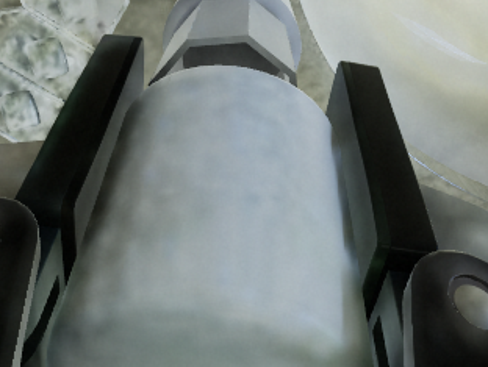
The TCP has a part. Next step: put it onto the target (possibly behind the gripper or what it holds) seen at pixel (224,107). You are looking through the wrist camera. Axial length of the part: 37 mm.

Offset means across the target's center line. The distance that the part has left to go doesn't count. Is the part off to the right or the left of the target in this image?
The right
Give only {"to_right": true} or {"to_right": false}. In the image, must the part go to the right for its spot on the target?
{"to_right": false}
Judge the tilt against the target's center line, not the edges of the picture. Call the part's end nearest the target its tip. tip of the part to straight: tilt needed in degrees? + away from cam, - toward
+15°
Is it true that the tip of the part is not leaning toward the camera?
No
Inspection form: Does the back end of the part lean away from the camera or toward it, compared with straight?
The back end leans 15° away from the camera.
